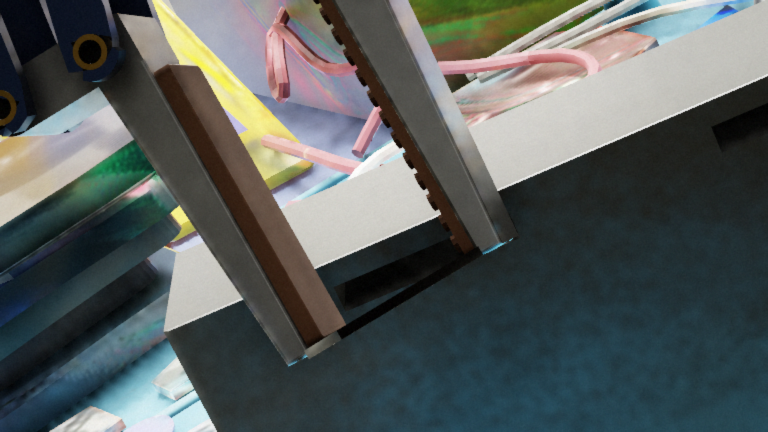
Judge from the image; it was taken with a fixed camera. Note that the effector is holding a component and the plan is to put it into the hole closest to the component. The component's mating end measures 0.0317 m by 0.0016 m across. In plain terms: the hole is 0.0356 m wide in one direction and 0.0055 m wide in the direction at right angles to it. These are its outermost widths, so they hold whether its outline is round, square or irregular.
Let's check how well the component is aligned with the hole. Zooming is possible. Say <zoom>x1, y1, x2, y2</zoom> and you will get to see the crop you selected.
<zoom>220, 82, 570, 432</zoom>
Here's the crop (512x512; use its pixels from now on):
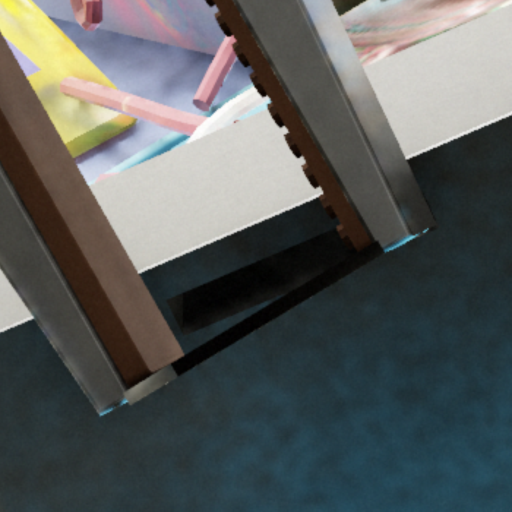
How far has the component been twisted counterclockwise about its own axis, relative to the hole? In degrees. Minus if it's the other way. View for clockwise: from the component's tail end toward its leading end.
+9
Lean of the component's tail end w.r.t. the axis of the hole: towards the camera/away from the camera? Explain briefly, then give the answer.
Leading end at (310, 290)
50 mm back along its center line: (243, 329)
If it were straight, that would be at (331, 464)
The difference has a component of 132.5 px towards the camera
At about 8.18 px/mm, that's 132.5 / 8.18 = 16.2 mm
Its tail end leans asin(16.2 / 50) = 19° that way, so its leading end points away from the camera
=> towards
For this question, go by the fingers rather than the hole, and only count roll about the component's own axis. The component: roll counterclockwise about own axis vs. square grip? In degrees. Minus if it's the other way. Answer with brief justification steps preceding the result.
Across its leading end, its midline runs from (306, 284) to (313, 295)
Square in the fingers, that would run from (307, 284) to (313, 295)
So it's rolled about 1° counterclockwise
=> +1
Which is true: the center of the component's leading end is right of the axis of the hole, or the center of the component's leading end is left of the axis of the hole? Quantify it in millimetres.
0.6 mm right
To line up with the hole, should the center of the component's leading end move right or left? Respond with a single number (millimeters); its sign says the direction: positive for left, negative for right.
+0.6
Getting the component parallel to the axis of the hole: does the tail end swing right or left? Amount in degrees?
9° right
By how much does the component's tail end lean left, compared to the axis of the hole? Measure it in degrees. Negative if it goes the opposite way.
+9
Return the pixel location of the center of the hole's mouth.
(302, 264)
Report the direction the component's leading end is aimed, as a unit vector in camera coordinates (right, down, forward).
[0.17, -0.06, 0.98]
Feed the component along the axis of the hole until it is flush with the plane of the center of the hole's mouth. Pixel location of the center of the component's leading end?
(308, 276)
